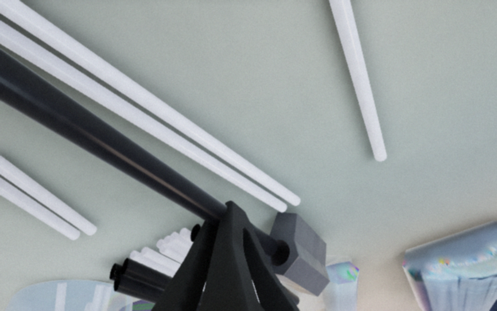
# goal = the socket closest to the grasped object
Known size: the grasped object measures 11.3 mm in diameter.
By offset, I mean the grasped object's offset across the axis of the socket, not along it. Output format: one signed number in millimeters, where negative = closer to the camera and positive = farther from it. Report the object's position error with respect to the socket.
6.1

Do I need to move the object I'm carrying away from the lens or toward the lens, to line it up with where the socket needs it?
I need to move it toward the lens.

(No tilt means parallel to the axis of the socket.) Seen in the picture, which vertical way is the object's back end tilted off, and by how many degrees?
Down, 2°

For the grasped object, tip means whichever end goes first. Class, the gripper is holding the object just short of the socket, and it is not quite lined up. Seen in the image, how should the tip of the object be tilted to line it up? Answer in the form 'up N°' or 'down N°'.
down 2°
